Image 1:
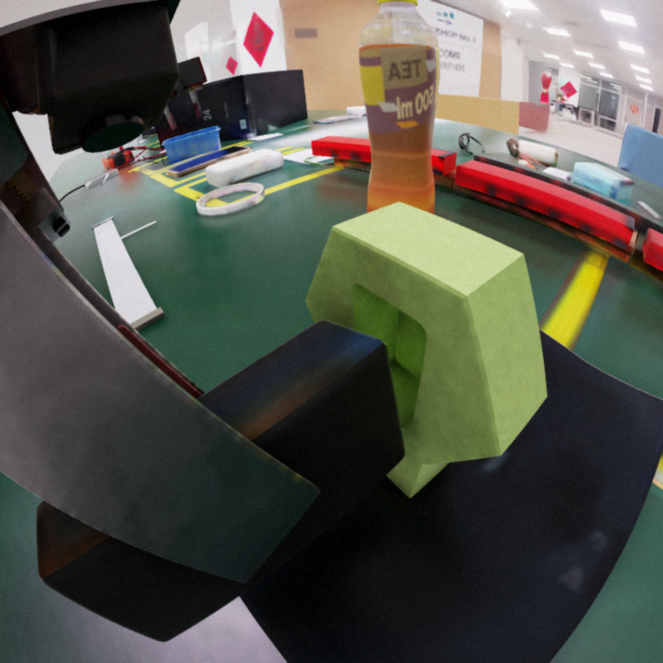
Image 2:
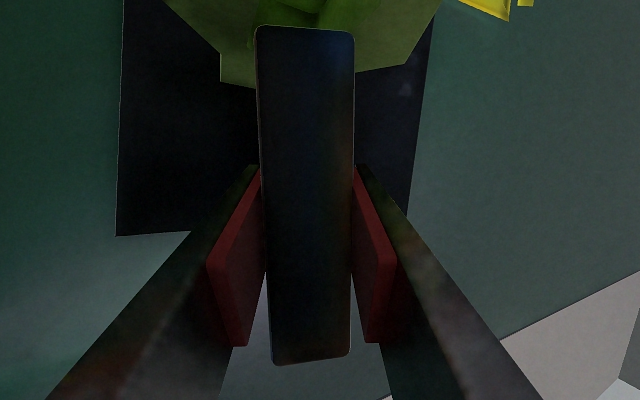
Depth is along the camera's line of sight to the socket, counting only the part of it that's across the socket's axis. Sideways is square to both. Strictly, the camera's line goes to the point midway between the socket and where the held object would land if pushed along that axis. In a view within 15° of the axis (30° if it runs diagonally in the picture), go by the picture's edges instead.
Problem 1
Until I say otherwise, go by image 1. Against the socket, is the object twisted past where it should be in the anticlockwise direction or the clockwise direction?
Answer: anticlockwise
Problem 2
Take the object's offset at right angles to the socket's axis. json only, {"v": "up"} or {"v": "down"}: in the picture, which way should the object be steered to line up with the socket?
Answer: {"v": "up"}
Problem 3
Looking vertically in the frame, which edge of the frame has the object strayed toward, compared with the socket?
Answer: The bottom edge
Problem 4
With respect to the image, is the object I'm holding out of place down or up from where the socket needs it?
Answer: down
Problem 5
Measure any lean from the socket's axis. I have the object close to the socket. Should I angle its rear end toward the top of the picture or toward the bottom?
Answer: Top
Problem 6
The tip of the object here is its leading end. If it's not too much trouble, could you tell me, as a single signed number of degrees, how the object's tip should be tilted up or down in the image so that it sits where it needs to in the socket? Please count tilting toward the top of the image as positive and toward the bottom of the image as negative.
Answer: -4°
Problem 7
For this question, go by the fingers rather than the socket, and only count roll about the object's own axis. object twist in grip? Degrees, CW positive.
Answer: +8°
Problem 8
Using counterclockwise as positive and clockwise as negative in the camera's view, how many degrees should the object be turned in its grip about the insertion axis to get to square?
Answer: +8°
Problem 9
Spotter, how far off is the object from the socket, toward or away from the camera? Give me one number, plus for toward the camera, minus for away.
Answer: -2.5 mm
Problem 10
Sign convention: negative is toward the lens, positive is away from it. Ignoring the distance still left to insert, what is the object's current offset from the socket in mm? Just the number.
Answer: 2.5
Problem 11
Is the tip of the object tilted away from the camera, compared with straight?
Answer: Yes
